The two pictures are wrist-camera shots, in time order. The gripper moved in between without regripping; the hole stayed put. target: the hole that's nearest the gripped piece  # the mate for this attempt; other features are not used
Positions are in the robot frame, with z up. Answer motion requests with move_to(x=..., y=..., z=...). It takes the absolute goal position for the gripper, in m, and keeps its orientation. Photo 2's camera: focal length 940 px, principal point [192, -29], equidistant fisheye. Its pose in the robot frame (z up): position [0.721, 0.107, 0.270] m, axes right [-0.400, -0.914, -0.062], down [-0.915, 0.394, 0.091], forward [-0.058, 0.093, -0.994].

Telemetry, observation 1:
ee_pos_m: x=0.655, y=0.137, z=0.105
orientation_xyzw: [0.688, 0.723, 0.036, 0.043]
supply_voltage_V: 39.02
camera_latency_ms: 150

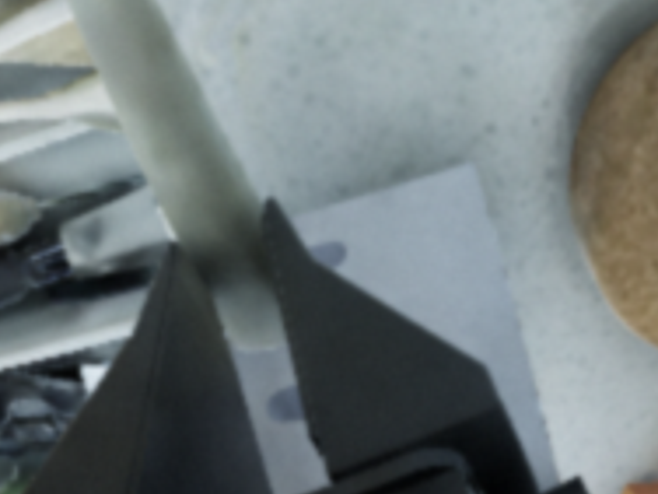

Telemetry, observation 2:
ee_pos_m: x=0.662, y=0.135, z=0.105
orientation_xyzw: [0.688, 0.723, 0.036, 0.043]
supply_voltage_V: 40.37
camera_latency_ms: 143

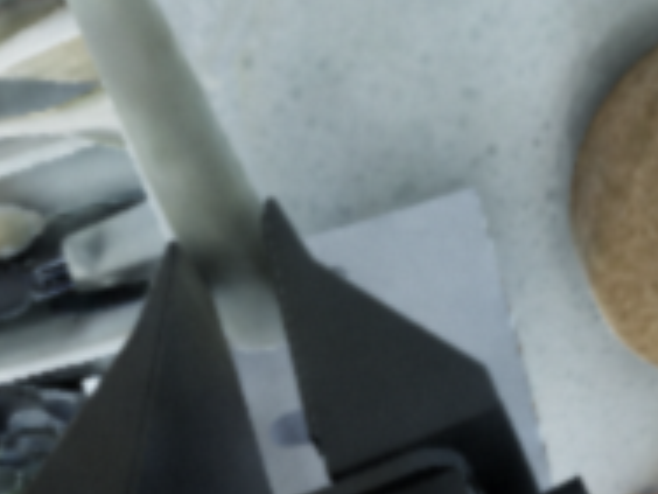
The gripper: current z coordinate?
0.105 m
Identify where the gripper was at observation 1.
x=0.655, y=0.137, z=0.105
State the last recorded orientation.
[0.688, 0.723, 0.036, 0.043]
